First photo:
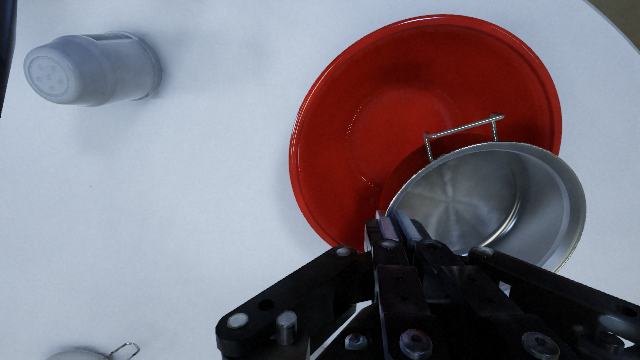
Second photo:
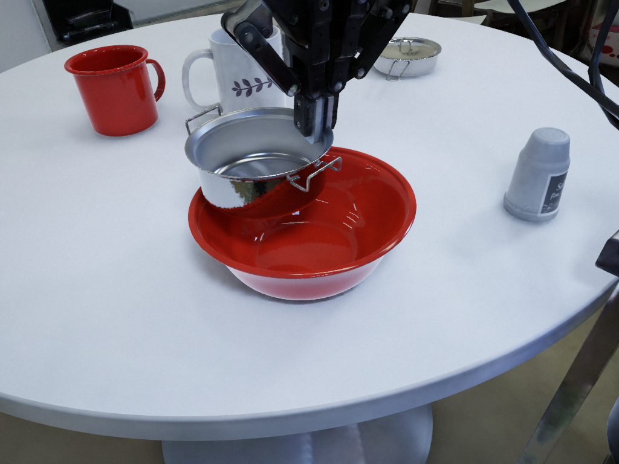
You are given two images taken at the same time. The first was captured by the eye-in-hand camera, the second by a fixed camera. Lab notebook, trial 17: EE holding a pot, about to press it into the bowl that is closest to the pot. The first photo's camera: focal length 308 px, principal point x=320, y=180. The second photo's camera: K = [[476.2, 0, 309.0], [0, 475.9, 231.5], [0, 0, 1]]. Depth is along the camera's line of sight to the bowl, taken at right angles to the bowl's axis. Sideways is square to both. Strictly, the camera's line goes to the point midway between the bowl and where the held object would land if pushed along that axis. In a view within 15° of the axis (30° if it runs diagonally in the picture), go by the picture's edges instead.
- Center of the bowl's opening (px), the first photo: x=422, y=166
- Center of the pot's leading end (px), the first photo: x=450, y=201
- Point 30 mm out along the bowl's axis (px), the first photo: x=439, y=187
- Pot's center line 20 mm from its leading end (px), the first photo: x=463, y=217
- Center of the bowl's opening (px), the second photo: x=301, y=198
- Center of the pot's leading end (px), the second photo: x=265, y=186
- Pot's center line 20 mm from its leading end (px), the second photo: x=262, y=162
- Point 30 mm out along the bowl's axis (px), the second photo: x=298, y=163
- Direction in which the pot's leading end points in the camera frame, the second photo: [0.04, 0.78, 0.62]
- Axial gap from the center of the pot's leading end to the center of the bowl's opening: 6 mm
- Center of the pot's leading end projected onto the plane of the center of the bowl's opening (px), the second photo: x=266, y=193
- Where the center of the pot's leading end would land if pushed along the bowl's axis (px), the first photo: x=446, y=196
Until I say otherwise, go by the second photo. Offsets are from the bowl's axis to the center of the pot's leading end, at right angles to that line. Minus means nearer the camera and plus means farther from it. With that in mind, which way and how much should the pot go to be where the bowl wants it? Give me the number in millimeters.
-11 mm
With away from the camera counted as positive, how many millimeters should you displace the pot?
-11 mm
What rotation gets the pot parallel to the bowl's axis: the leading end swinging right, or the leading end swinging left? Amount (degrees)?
0.3° right
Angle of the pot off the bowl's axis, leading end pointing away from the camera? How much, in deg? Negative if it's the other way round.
-0.1
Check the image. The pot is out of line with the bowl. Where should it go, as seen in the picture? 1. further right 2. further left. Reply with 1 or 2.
1
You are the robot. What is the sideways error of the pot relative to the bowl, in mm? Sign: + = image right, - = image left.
-25 mm
